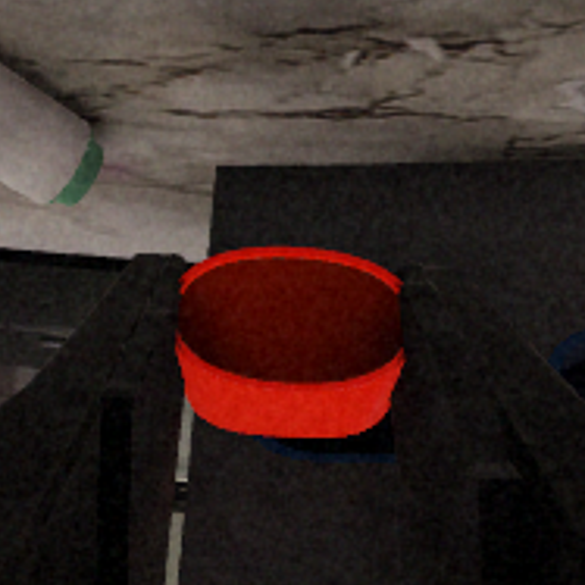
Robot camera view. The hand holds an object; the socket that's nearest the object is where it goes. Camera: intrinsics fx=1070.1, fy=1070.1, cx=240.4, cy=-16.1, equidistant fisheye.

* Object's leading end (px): (289, 373)
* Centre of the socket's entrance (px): (352, 394)
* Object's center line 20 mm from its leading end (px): (291, 340)
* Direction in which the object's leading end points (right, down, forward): [0.03, 0.52, 0.85]
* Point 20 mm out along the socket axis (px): (334, 368)
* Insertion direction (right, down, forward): [0.21, 0.51, 0.83]
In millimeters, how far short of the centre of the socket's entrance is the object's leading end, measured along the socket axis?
Unclear from nearly end-on: about 8 to 24 mm. A look from the side would help.
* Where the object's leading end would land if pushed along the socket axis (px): (308, 394)
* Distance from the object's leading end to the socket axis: 6.2 mm
